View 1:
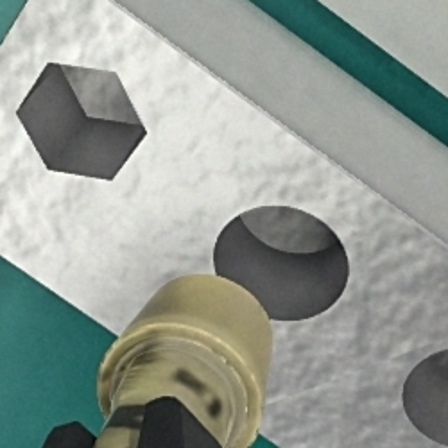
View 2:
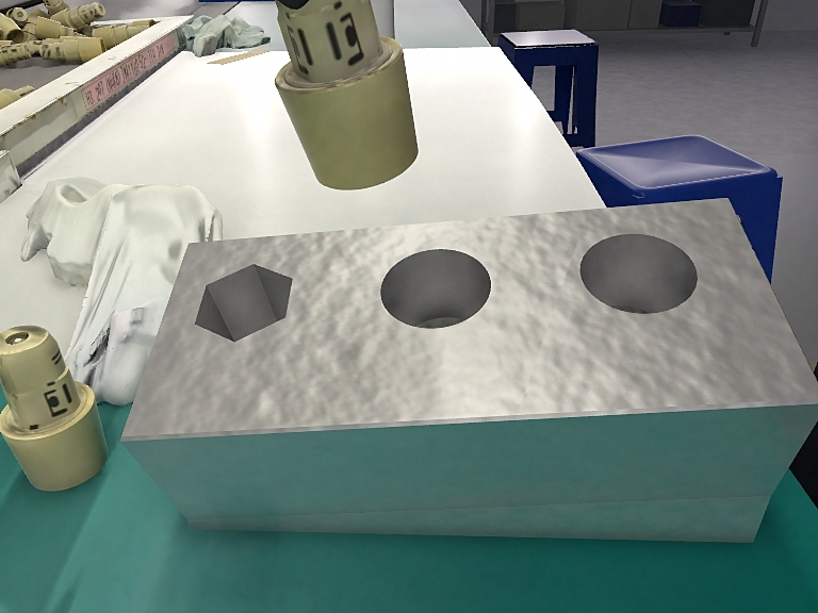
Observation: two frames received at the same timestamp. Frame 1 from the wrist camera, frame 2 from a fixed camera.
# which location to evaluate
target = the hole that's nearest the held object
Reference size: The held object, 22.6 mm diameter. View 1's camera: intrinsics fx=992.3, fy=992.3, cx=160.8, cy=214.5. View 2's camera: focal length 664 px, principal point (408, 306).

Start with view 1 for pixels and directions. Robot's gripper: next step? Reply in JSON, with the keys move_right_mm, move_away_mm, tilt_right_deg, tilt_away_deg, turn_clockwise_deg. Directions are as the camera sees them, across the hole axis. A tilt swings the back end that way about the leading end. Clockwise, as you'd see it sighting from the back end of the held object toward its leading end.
{"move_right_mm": 8.3, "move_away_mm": 5.8, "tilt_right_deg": 3, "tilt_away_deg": 8, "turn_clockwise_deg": 0}
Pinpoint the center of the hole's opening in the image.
(280, 265)
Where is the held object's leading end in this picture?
(207, 333)
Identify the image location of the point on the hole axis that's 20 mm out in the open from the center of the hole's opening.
(264, 329)
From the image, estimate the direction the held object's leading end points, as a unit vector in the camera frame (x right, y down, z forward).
[0.24, -0.34, 0.91]
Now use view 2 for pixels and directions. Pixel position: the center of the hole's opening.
(435, 286)
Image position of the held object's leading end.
(366, 162)
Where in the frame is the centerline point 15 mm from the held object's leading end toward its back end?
(344, 87)
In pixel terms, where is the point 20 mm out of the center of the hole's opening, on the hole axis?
(426, 217)
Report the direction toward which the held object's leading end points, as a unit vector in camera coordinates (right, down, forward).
[0.22, 0.74, 0.64]
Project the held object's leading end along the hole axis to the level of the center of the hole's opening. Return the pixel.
(391, 283)
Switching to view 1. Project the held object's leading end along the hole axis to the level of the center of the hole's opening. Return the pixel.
(242, 225)
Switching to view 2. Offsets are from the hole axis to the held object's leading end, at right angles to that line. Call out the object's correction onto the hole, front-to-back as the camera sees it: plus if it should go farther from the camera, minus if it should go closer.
-3 mm
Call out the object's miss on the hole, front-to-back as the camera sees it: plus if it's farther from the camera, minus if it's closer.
+3 mm
